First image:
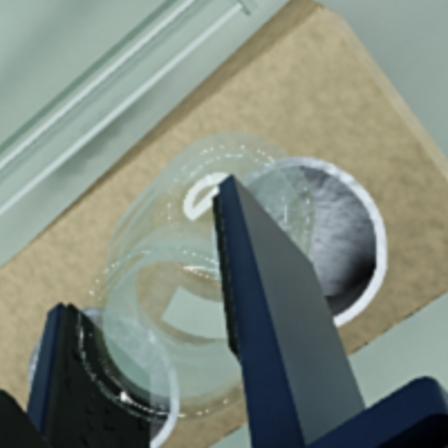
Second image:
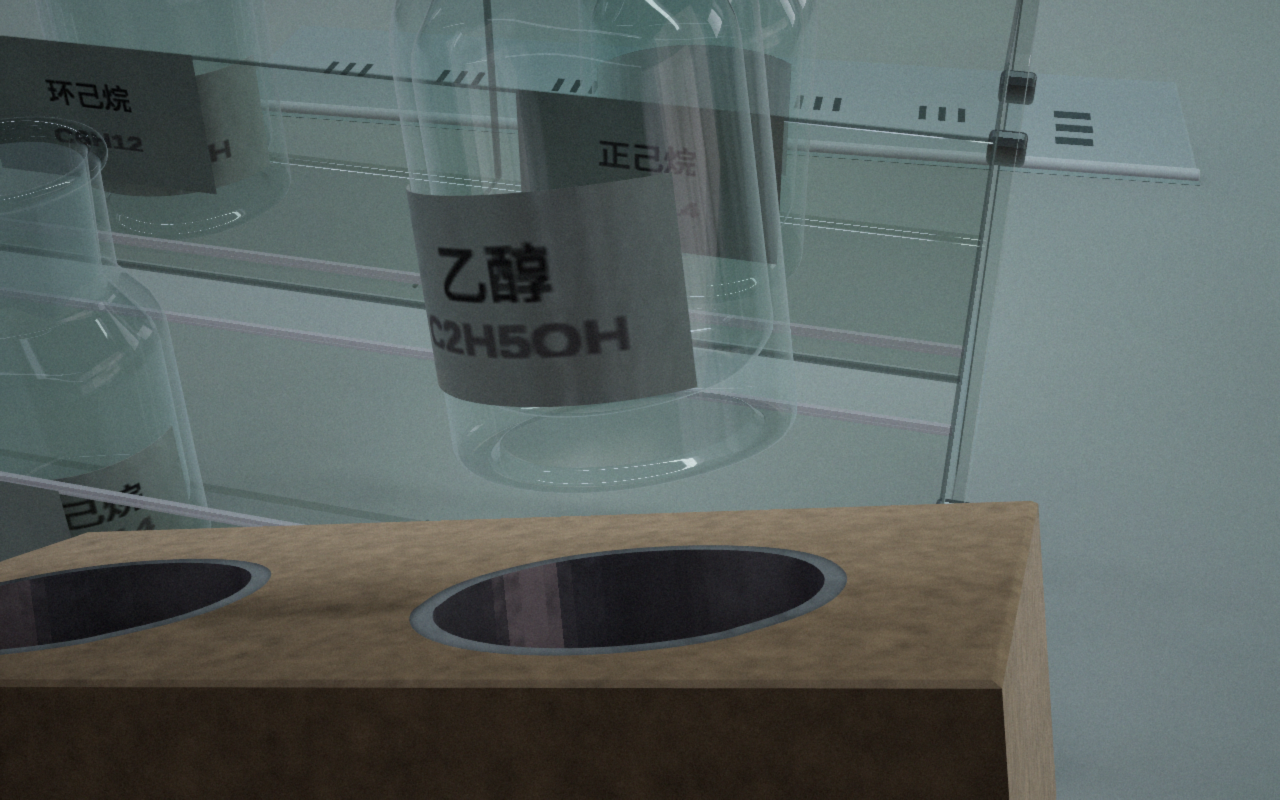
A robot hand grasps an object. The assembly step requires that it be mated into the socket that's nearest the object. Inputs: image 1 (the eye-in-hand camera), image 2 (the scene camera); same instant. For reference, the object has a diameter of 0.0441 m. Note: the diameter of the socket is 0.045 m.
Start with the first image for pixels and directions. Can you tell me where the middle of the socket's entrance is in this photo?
(297, 246)
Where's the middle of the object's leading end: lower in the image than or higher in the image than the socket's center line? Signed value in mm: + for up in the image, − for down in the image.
+11.4
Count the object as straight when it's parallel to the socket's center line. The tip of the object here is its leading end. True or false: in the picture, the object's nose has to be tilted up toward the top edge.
False
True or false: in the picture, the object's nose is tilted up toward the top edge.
True
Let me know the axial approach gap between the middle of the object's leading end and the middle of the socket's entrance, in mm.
15.3
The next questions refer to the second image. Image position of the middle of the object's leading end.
(628, 438)
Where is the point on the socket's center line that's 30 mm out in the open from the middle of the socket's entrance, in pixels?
(606, 333)
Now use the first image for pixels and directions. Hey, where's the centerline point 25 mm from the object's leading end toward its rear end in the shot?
(220, 237)
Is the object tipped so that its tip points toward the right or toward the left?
Its tip points toward the left.
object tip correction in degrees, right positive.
6
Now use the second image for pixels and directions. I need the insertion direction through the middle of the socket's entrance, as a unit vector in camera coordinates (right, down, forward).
[0.09, 0.99, 0.11]
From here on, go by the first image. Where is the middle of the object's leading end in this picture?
(234, 211)
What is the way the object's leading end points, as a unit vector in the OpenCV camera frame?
[0.17, -0.32, 0.93]
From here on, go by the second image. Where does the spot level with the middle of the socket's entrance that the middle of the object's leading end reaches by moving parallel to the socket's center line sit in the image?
(638, 558)
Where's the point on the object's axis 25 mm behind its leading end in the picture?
(602, 243)
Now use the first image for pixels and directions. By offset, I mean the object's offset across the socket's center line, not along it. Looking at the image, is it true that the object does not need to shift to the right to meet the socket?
No
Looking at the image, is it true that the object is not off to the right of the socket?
Yes
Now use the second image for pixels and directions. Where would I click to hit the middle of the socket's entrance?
(630, 592)
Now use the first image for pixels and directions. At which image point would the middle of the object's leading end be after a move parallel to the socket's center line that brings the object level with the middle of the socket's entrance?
(247, 204)
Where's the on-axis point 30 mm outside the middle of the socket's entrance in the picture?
(275, 266)
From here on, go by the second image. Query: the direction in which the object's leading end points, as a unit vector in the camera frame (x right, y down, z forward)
[0.12, 0.96, 0.26]
